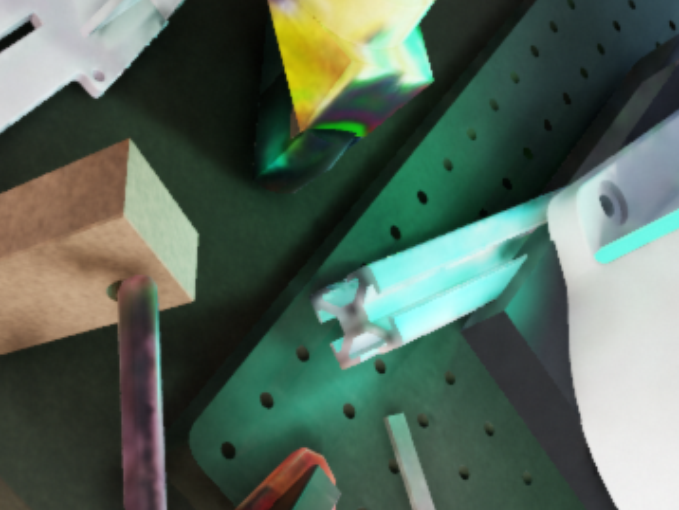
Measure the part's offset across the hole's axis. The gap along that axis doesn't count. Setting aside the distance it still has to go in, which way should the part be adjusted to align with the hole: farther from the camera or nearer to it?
Farther
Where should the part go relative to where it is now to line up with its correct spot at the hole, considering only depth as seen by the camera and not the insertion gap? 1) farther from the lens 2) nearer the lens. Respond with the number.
1
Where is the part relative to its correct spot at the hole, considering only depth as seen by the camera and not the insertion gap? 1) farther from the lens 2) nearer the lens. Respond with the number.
2
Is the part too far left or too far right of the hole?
right
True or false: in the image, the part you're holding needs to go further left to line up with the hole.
True
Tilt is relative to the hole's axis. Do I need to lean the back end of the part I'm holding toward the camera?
Yes.
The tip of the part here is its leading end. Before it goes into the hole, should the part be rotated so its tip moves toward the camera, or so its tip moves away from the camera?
It should be rotated so its tip moves away from the camera.
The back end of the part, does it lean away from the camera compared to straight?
Yes
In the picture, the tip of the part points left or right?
left
